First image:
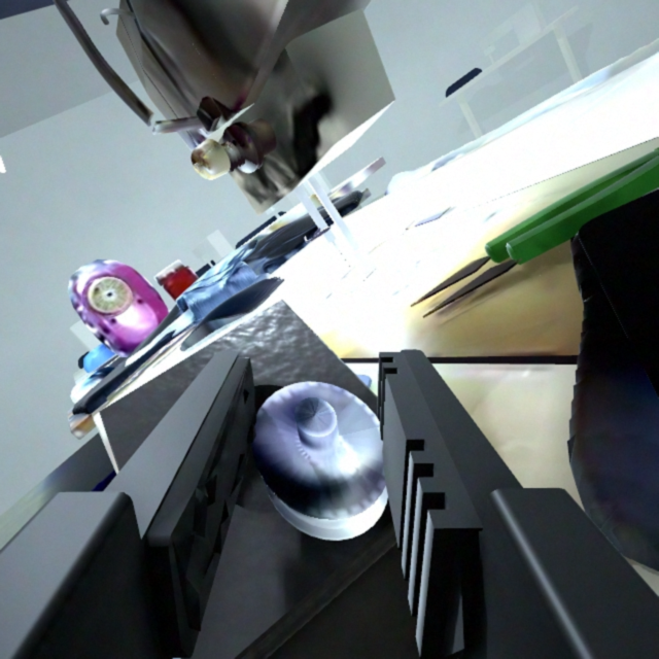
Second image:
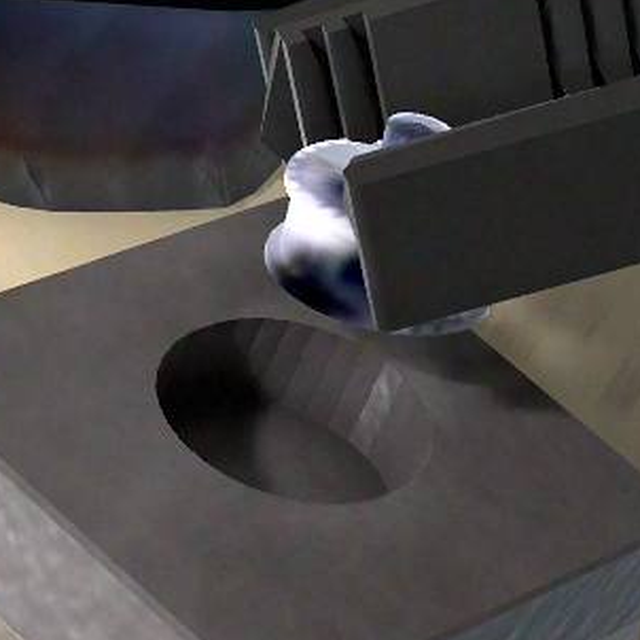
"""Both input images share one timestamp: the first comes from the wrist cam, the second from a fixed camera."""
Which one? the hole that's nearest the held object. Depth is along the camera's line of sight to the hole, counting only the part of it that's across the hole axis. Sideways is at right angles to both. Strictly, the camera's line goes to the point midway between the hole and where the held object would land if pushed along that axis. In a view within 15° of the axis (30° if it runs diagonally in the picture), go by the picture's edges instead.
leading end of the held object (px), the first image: x=323, y=468
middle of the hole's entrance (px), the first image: x=264, y=441
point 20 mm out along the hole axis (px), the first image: x=230, y=390
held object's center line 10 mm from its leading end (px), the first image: x=322, y=442
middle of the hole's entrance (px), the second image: x=295, y=408
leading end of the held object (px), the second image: x=378, y=277
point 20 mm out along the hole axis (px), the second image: x=375, y=236
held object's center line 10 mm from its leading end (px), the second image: x=410, y=183
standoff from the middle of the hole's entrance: 6.3 mm
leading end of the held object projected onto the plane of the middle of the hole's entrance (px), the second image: x=353, y=329
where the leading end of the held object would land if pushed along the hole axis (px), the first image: x=330, y=480
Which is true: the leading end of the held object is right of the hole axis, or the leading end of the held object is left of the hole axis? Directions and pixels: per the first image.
right
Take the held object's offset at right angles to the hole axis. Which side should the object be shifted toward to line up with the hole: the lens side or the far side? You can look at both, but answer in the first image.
the far side
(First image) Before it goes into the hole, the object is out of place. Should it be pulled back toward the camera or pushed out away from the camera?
Pushed out
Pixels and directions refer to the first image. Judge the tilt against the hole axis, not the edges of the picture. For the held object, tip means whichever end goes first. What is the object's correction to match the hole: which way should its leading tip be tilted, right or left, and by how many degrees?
Right, 8 degrees
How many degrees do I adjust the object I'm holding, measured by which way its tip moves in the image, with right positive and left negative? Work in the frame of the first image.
8°
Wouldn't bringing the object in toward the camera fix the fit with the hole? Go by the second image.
Yes
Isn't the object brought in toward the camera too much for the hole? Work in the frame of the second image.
No
